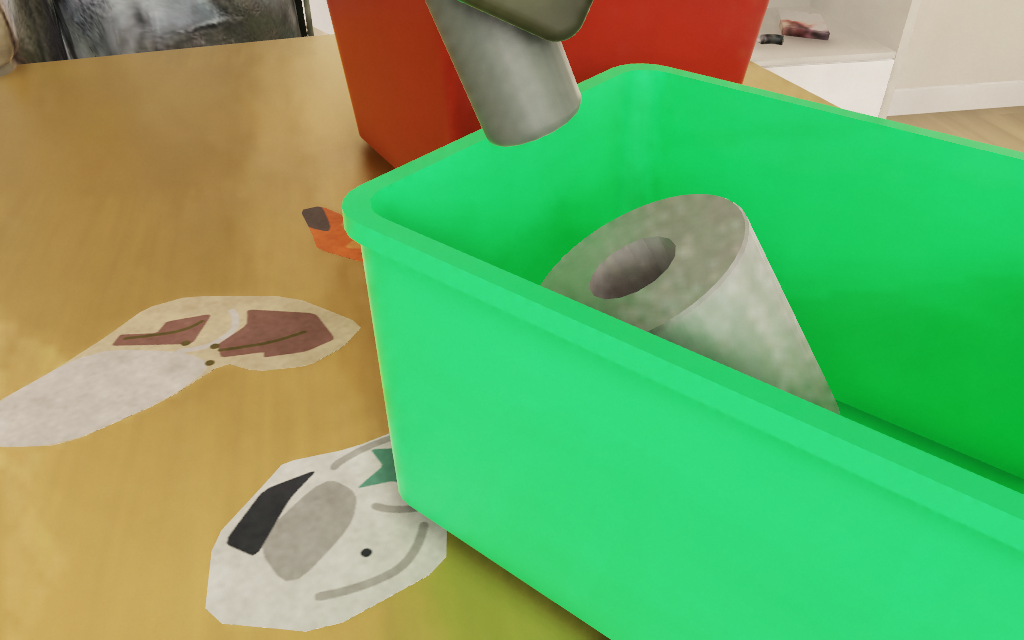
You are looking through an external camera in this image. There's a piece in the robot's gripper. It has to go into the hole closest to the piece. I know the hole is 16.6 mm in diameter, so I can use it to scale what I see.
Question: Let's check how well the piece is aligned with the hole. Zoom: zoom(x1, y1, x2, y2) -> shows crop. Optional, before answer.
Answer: zoom(390, 0, 830, 440)
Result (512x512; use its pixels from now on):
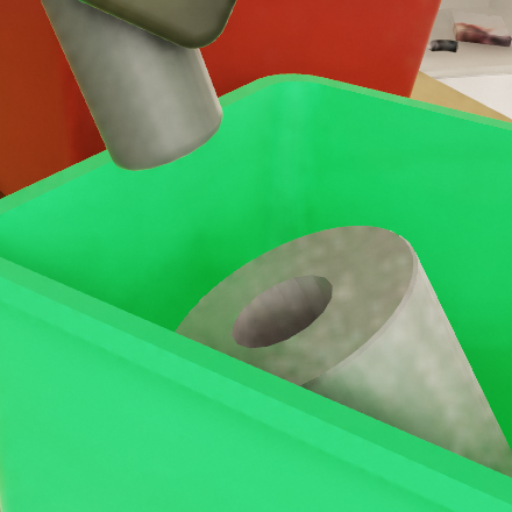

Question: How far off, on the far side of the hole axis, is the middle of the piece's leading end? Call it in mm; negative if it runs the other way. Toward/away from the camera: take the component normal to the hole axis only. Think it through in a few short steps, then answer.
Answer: Leading end at x=170, y=146, hole at x=281, y=310
Gap along the axis ≈ 32.0 mm
Pushed straight in, it lands at x=277, y=326
Its miss has a component of 11.9 px to the near side
Scale that way ≈ 3.24 px/mm
Offset = 11.9 / 3.24 = 3.7 mm
=> -3.7

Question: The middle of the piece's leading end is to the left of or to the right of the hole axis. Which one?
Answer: left

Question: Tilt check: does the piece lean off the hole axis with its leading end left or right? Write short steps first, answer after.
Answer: Leading end at x=170, y=146
10 mm back along its center line: x=141, y=76
If it were straight, that would be at x=132, y=81
The difference has a component of 11.2 px right
At about 7.9 px/mm, that's 11.2 / 7.9 = 1.4 mm
Its tail end leans asin(1.4 / 10) = 8° that way, so its leading end points left
=> left

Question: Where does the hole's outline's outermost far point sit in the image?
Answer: x=268, y=288

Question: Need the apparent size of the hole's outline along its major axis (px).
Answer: 111 px

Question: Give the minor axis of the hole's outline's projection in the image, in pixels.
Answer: 53 px

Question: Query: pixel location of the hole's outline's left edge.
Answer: x=232, y=339

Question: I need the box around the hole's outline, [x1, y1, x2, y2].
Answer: [232, 275, 332, 347]

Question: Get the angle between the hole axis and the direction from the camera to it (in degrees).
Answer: 61°

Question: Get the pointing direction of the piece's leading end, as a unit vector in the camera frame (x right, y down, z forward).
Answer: [0.39, 0.79, 0.48]

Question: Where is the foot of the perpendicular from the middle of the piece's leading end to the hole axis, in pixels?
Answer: x=176, y=133
